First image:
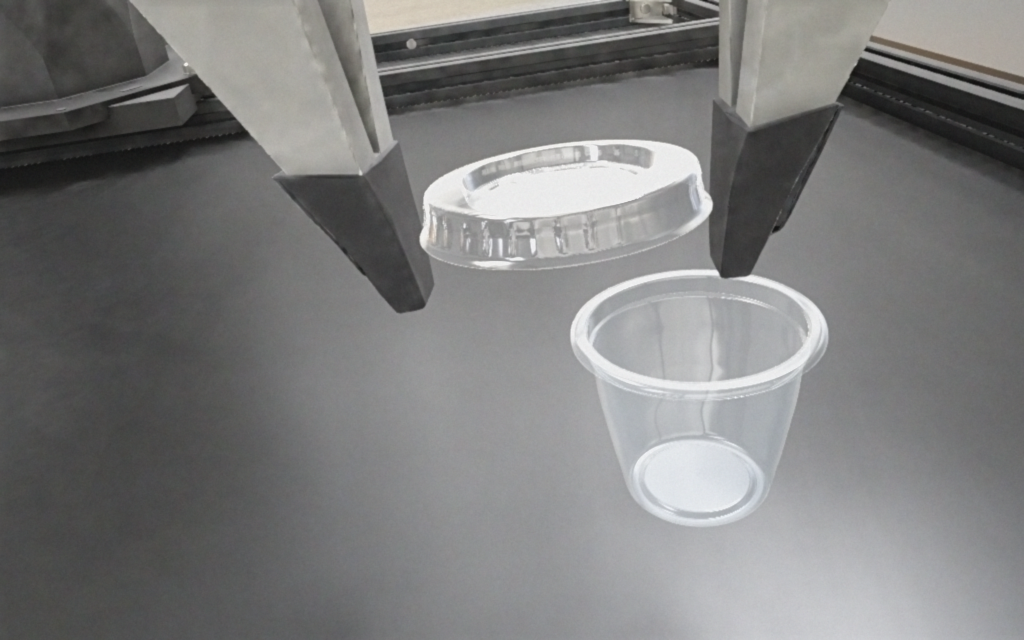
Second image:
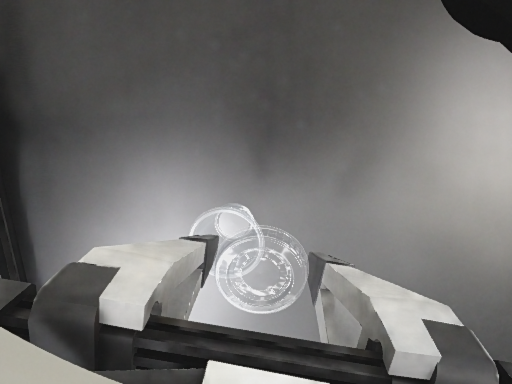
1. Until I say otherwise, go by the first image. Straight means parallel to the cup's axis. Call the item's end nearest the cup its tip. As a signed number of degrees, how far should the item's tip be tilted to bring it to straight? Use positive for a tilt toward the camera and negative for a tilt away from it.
-4°

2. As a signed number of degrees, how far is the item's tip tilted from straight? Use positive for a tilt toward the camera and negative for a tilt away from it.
+4°

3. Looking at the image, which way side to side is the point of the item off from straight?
Right

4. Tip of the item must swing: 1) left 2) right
1

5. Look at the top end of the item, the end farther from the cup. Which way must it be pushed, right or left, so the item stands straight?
Right

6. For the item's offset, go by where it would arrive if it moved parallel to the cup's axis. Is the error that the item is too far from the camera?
No

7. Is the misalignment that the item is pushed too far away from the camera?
No

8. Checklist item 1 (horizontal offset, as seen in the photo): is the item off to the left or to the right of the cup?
Left

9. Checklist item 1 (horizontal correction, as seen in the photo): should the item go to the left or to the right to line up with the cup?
Right
